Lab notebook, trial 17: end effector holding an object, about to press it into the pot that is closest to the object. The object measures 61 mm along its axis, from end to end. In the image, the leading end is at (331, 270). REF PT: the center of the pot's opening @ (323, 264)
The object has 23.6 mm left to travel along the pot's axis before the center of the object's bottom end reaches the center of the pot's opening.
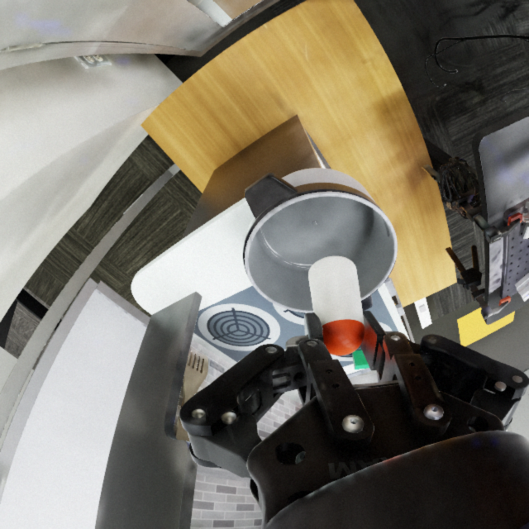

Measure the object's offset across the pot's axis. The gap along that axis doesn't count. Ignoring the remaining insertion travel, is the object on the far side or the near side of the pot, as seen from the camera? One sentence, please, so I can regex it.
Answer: It is on the near side.

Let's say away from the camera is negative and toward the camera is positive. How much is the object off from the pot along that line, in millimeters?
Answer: +14 mm

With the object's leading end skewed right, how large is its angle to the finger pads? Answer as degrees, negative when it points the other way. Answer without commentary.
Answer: 0

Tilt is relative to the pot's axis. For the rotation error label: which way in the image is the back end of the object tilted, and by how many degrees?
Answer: Left, 2°

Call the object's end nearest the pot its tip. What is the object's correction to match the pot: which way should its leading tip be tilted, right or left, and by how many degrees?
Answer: Left, 2 degrees

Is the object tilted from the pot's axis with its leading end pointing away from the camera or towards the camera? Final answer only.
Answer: Towards
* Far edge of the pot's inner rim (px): (332, 309)
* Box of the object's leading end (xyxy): [308, 254, 354, 284]
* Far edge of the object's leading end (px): (334, 283)
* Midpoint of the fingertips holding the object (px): (337, 325)
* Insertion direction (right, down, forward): [0.04, -0.66, 0.75]
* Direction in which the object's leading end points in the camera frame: [0.03, -0.76, 0.65]
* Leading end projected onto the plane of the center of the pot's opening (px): (327, 249)
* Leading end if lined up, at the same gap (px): (327, 285)
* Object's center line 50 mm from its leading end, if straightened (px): (343, 330)
